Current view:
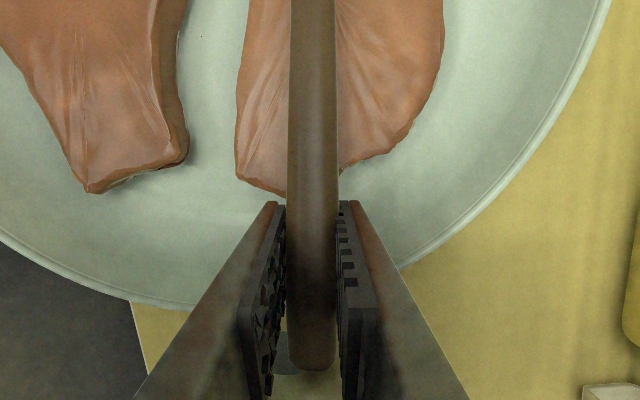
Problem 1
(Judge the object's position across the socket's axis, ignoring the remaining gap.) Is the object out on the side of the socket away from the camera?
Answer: No

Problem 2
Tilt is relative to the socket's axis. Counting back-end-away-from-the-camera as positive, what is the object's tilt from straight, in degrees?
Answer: 5 degrees

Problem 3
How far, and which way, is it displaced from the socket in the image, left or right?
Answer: 7.9 mm right

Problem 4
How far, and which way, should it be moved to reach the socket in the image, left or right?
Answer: 7.9 mm left

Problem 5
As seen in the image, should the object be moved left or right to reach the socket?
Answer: Left
